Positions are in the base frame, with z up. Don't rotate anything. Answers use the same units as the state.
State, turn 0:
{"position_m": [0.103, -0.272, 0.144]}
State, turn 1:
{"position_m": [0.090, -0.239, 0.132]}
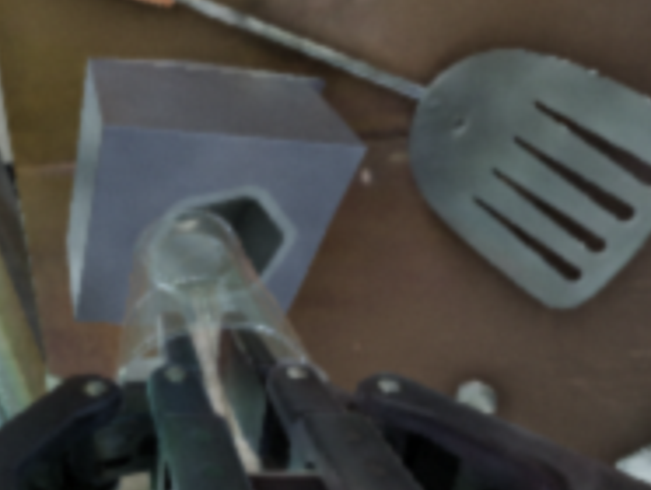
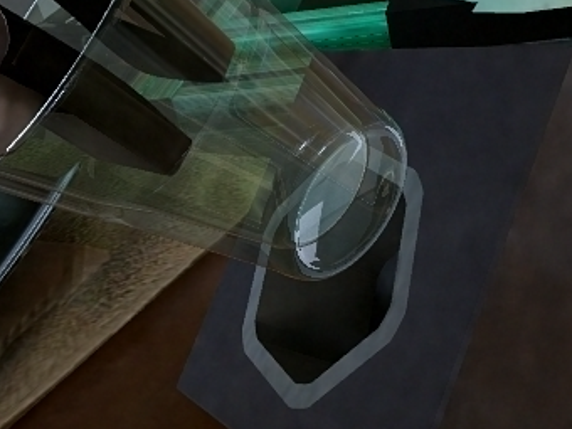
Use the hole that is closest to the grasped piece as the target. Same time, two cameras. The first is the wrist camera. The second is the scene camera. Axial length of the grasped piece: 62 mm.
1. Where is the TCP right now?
[0.090, -0.239, 0.132]
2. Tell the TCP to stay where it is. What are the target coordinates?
[0.090, -0.239, 0.132]
